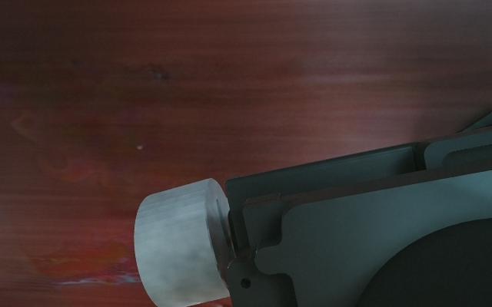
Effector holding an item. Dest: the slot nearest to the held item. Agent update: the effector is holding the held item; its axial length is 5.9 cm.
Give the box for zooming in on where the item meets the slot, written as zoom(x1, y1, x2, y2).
zoom(160, 157, 310, 307)
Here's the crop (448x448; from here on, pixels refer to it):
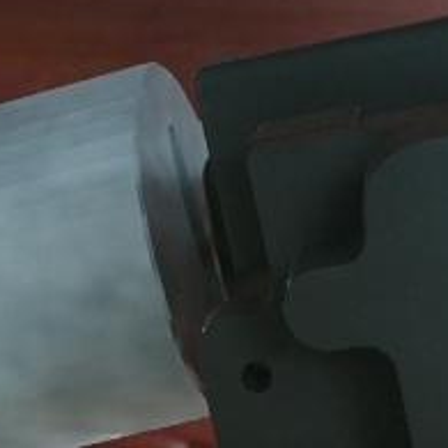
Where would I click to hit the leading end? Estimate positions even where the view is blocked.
(218, 255)
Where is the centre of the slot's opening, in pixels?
(197, 225)
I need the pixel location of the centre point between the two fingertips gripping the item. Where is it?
(361, 209)
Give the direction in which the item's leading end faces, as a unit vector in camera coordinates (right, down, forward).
[-0.98, 0.22, -0.04]
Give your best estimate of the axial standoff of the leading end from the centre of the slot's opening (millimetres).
3 mm
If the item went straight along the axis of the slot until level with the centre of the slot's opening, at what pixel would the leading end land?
(203, 259)
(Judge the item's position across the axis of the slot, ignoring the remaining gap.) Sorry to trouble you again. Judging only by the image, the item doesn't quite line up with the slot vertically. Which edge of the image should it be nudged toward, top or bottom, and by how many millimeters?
Top, 6 mm
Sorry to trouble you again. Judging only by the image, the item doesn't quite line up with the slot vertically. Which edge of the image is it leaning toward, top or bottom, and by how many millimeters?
Bottom, 6 mm
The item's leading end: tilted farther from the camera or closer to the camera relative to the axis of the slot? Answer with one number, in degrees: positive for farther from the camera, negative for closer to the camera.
-9
